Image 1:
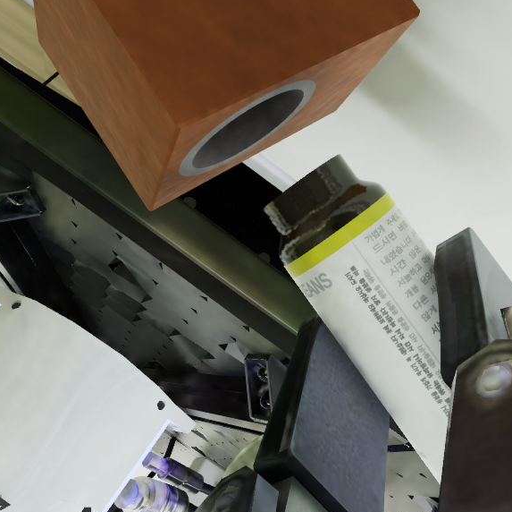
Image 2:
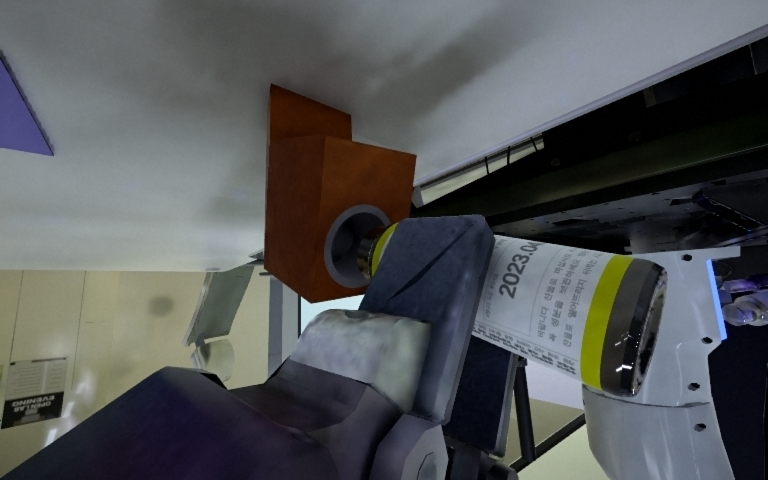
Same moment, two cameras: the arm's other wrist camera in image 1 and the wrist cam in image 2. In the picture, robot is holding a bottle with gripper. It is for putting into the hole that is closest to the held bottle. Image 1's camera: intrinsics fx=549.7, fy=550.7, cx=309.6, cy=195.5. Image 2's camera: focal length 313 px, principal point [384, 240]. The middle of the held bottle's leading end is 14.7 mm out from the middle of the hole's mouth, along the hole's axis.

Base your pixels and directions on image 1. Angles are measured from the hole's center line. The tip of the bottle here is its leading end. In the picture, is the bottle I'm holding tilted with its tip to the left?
Yes
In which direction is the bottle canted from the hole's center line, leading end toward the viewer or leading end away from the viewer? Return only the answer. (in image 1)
toward
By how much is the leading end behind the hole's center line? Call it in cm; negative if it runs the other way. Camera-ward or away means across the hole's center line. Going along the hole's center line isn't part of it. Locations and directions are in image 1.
-0.3
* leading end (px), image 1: [301, 182]
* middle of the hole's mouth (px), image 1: [249, 130]
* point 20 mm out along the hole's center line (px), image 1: [305, 213]
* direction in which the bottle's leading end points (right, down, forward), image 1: [-0.59, -0.81, 0.03]
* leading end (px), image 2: [379, 253]
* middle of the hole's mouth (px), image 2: [361, 247]
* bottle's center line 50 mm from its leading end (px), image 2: [531, 297]
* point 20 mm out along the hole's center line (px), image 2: [397, 260]
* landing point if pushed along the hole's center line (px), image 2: [353, 244]
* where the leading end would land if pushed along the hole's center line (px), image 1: [259, 119]
